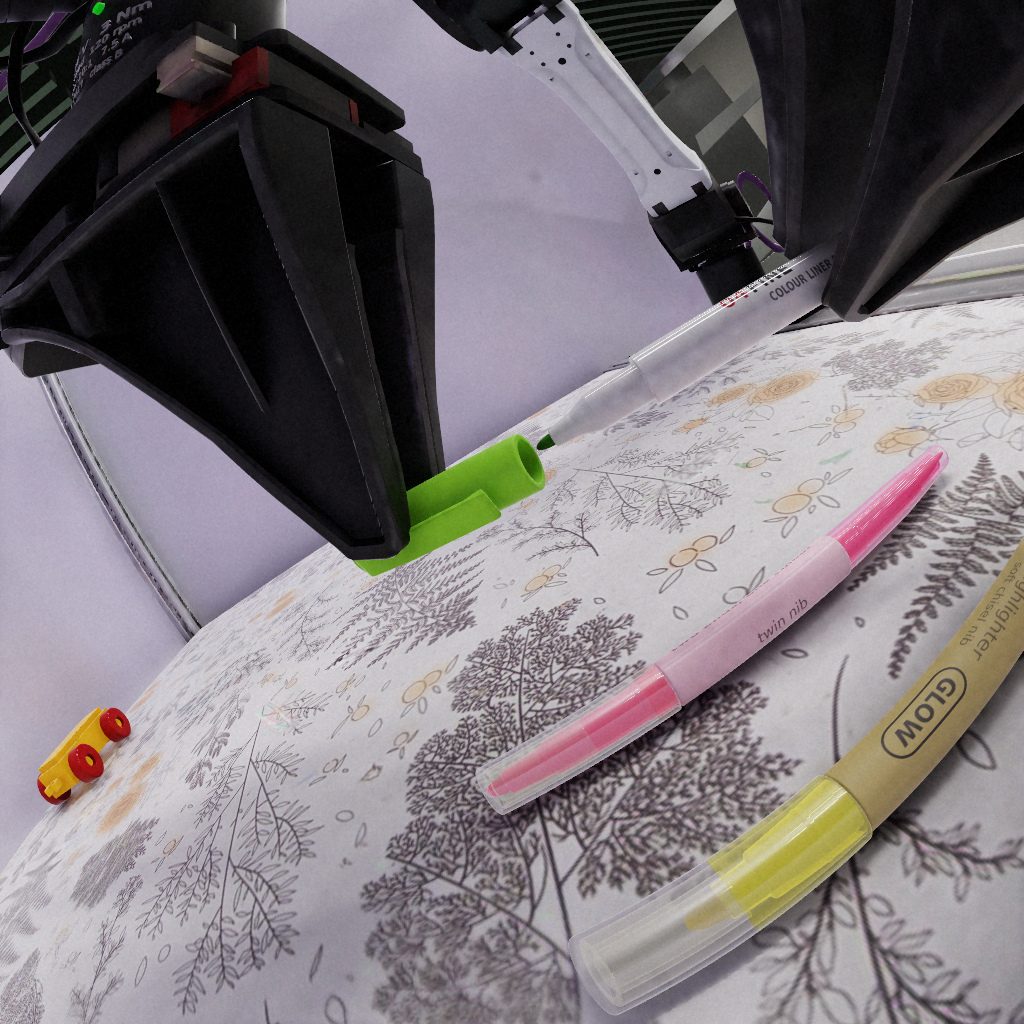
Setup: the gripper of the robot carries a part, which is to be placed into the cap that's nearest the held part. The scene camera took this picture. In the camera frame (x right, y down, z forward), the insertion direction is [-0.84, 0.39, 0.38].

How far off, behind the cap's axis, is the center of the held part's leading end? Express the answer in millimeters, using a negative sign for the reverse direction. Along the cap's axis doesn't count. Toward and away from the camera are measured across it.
5.1

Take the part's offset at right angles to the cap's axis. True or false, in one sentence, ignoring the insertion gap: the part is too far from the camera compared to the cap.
True, it is too far from the camera.

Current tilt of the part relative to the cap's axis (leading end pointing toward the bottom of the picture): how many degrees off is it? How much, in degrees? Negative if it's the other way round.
6

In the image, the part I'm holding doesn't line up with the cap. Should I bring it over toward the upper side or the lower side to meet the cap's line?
lower

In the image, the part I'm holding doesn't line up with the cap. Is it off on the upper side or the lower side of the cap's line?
upper

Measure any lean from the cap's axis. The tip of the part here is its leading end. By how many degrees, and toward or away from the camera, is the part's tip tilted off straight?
9 degrees, toward the camera.

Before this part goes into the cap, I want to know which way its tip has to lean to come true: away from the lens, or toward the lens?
Away from the lens
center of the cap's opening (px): [530, 461]
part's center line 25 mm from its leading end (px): [649, 377]
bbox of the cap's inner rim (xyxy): [517, 440, 542, 482]
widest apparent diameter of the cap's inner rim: 47 px
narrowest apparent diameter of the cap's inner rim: 15 px
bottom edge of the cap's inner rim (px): [540, 482]
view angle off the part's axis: 83°
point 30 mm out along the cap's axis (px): [683, 386]
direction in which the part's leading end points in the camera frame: [-0.83, 0.51, 0.23]

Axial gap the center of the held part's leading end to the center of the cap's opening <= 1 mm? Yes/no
yes
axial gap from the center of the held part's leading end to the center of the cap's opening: 0.6 mm
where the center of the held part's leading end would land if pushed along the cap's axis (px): [533, 450]
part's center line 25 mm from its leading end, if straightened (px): [657, 389]
